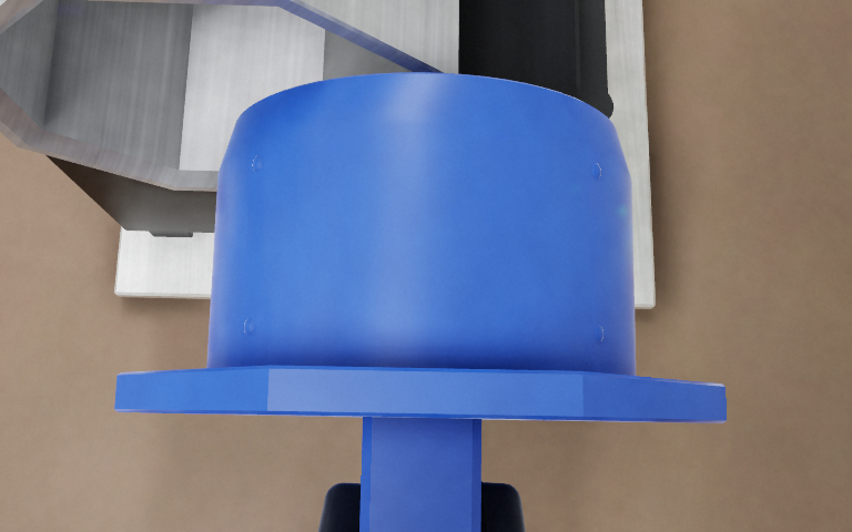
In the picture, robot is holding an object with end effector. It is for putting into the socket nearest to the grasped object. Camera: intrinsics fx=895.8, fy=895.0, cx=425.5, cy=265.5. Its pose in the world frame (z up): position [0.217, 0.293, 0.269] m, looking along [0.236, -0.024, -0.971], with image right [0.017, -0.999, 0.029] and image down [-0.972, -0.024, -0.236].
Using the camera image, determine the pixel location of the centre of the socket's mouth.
(214, 117)

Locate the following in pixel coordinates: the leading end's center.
(425, 142)

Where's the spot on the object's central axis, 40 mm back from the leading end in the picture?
(419, 480)

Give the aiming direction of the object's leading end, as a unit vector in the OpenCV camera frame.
[0.02, -0.99, 0.17]

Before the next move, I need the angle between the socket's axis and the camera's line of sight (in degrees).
67.8°

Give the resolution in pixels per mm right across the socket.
8.4

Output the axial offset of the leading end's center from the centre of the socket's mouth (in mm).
2.7 mm

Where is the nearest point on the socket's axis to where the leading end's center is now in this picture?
(213, 138)

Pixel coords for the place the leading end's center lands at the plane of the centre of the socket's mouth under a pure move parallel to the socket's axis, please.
(426, 121)

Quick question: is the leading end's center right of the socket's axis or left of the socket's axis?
Right

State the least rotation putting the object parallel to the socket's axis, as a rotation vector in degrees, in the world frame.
[0, 4, 0]

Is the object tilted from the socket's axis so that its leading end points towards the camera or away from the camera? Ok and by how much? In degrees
Towards, 3.9°

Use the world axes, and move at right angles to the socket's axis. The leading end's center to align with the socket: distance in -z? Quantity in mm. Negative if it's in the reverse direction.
0.6

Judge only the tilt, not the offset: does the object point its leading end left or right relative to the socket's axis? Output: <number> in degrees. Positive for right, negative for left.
-0.5

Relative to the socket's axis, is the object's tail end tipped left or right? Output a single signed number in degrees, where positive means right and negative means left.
0.5

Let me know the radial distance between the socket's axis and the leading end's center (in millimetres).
25.8 mm
